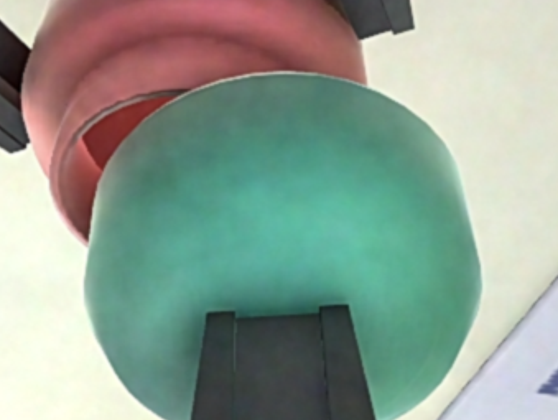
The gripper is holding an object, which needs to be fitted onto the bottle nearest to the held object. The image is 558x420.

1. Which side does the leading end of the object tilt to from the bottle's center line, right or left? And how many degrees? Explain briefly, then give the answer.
Leading end at (275, 217)
20 mm back along its center line: (278, 286)
If it were straight, that would be at (276, 291)
The difference has a component of 1.2 px right
At about 5.33 px/mm, that's 1.2 / 5.33 = 0.2 mm
Its back end leans asin(0.2 / 20) = 1° that way, so its leading end points left
Answer: left, 1°

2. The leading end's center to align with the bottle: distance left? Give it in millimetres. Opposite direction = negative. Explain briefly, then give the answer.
Leading end at (275, 217), bottle at (186, 194)
Gap along the axis ≈ 3.9 mm
Pushed straight on, it lands at (275, 204)
Its miss has a component of 89.2 px right
Scale that way ≈ 4.83 px/mm
Offset = 89.2 / 4.83 = 18.5 mm
Answer: 18.5

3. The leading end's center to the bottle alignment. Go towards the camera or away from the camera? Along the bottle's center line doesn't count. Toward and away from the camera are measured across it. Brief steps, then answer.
Leading end at (275, 217), bottle at (186, 194)
Gap along the axis ≈ 3.9 mm
Pushed straight on, it lands at (275, 204)
Its miss has a component of 7.3 px away from the camera
Scale that way ≈ 3.52 px/mm
Offset = 7.3 / 3.52 = 2.1 mm
Answer: towards

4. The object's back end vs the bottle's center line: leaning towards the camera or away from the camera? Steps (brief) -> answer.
If it were straight, the object would be seen about 44° from end-on
It's seen about 41° from end-on
Its back end leans 44 - 41 = 3° towards the camera, so its leading end points away from the camera
Answer: towards
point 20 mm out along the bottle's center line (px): (180, 265)
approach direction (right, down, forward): [0.06, -0.72, 0.70]
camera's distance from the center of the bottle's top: 18.7 cm
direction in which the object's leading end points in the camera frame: [0.05, -0.67, 0.74]
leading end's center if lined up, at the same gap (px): (185, 207)
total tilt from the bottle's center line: 4°
